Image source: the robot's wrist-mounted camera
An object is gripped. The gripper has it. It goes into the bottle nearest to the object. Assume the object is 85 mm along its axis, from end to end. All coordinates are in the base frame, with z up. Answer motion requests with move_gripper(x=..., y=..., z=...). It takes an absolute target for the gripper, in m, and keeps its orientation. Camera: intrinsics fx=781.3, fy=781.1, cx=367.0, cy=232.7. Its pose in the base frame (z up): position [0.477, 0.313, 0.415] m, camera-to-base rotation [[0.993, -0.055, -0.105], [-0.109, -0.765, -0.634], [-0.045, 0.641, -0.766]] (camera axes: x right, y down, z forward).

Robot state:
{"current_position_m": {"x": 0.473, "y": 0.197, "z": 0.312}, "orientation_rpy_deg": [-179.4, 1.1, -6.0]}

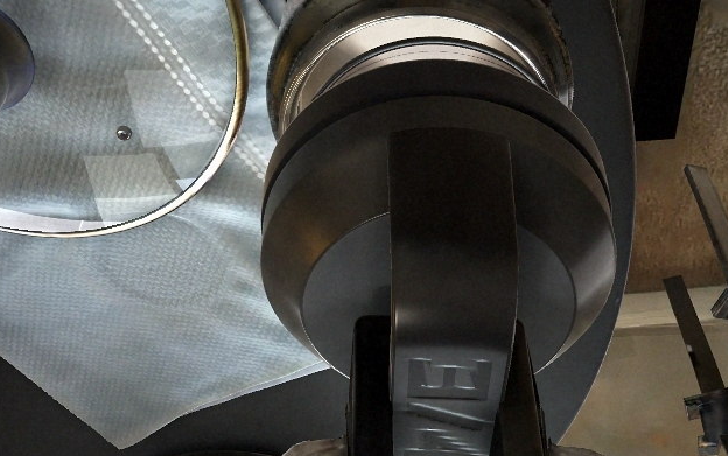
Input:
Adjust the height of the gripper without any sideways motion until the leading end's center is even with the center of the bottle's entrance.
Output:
move_gripper(x=0.473, y=0.197, z=0.306)
